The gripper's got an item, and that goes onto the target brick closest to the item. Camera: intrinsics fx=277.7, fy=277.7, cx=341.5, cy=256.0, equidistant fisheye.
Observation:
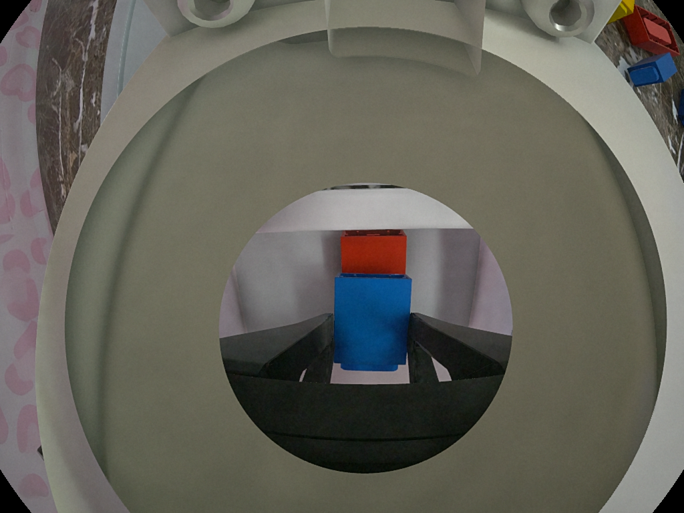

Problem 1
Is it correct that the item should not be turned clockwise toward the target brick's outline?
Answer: Yes
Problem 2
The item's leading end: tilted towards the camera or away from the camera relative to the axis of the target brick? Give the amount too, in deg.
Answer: away, 14°
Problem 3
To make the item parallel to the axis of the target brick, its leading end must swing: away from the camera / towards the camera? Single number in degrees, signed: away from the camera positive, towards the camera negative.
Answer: -14
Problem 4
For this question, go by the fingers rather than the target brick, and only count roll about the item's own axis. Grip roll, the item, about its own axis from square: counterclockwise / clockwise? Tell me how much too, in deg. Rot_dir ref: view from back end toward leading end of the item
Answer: clockwise, 2°
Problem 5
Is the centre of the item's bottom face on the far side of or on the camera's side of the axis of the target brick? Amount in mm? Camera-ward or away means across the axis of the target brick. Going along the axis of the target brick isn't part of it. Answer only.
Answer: far side, 15.0 mm
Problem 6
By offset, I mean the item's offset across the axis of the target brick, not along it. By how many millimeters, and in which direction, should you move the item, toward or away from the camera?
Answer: 15.0 mm toward the camera
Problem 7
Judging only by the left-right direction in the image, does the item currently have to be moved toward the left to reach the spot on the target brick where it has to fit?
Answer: No
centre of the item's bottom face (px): (371, 313)
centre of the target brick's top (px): (373, 274)
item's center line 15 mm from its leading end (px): (371, 322)
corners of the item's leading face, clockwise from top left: (338, 272), (406, 274), (401, 351), (336, 350)
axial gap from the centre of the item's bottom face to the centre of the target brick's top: 13.0 mm
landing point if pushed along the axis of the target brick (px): (370, 301)
